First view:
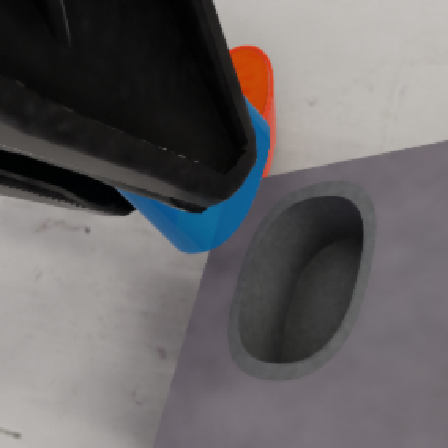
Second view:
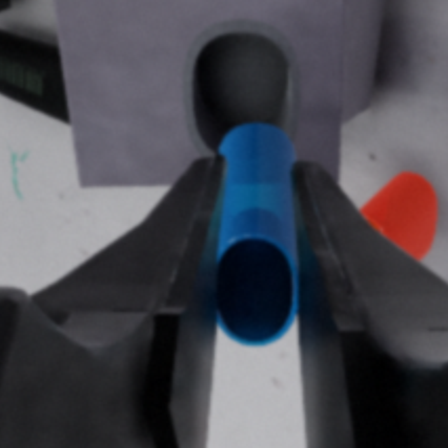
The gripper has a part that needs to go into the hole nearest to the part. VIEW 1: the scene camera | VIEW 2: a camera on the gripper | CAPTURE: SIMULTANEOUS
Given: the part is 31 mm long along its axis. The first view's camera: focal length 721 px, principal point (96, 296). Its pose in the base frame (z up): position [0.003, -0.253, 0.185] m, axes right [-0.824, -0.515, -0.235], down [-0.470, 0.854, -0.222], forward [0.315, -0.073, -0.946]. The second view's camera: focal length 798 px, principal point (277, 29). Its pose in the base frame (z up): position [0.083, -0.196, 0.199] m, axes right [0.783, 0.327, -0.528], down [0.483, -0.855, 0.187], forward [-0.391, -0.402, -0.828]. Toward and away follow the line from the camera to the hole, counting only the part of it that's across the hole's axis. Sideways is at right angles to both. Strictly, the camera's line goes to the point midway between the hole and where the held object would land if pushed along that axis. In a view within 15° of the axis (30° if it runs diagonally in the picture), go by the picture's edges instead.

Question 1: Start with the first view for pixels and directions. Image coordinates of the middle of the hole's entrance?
(298, 276)
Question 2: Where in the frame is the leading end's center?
(220, 183)
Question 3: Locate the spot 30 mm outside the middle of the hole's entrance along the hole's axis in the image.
(197, 181)
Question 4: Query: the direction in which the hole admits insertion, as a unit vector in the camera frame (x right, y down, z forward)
[0.67, 0.45, 0.59]
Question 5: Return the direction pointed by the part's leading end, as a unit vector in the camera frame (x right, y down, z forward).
[0.65, 0.49, 0.59]
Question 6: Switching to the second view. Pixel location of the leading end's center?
(257, 177)
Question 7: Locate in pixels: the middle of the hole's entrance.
(242, 98)
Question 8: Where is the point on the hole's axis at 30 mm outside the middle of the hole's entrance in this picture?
(239, 179)
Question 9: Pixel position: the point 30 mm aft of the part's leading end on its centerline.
(254, 289)
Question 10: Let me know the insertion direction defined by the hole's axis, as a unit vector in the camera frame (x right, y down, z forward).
[-0.02, -0.43, 0.90]
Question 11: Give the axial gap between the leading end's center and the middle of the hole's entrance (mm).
21.8 mm
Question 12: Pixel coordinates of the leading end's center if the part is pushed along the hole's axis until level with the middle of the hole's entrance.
(257, 120)
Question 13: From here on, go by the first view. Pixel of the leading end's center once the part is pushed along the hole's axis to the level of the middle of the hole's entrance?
(289, 249)
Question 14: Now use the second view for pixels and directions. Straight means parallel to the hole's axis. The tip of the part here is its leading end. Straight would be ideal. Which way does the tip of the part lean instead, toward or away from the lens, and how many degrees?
Toward the lens, 2.2°
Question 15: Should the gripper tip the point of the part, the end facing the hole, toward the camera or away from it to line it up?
Away from it
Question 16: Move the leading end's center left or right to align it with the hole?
Left
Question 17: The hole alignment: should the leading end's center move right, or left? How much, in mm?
Left, 3.4 mm
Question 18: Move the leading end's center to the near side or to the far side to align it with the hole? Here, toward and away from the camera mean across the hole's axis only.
Near side
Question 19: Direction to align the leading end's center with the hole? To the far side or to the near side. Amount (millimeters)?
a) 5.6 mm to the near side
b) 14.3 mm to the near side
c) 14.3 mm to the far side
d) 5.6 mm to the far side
a
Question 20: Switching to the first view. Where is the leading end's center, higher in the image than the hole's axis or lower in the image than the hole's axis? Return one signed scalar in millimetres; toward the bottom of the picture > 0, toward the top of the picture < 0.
-2.3
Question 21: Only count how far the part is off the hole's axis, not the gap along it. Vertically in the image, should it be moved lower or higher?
Lower
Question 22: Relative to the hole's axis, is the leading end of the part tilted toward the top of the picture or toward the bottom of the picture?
Down
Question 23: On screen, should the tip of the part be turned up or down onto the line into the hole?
up
